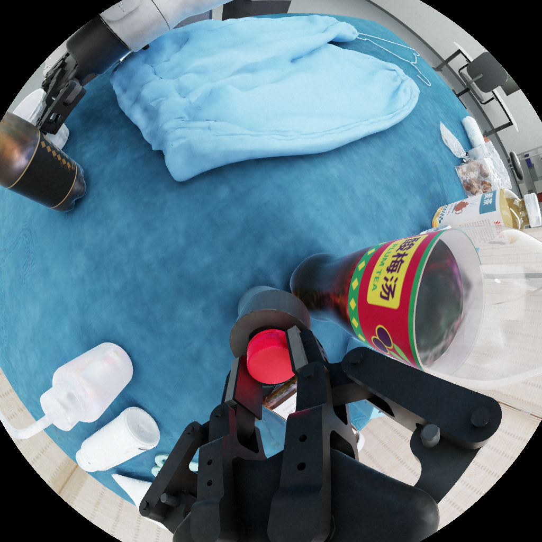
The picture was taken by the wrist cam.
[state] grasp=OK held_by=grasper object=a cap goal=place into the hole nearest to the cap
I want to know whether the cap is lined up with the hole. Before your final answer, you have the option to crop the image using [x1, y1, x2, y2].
[230, 300, 330, 400]
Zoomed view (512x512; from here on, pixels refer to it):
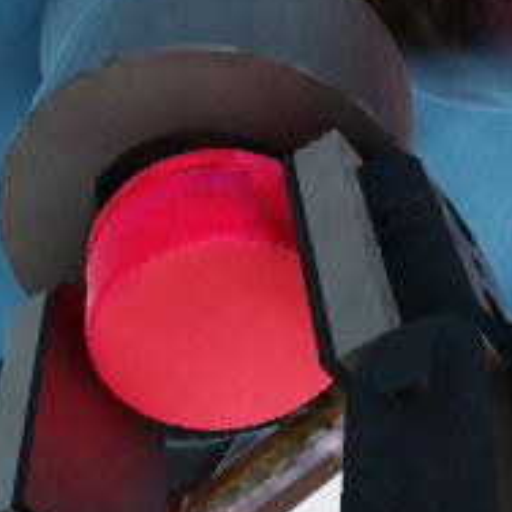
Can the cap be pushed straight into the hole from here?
Not yet. Swing the cap's rear end 9 degrees to the left, pivoting on its leading end. Shift the cap 2 mm to the left. Then slide it straight in.
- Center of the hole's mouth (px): (207, 240)
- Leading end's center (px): (217, 255)
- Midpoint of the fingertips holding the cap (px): (220, 305)
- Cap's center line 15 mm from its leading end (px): (224, 334)
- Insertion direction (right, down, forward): [0.10, -0.26, 0.96]
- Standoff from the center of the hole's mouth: 3 mm
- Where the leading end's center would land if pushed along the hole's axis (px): (219, 240)
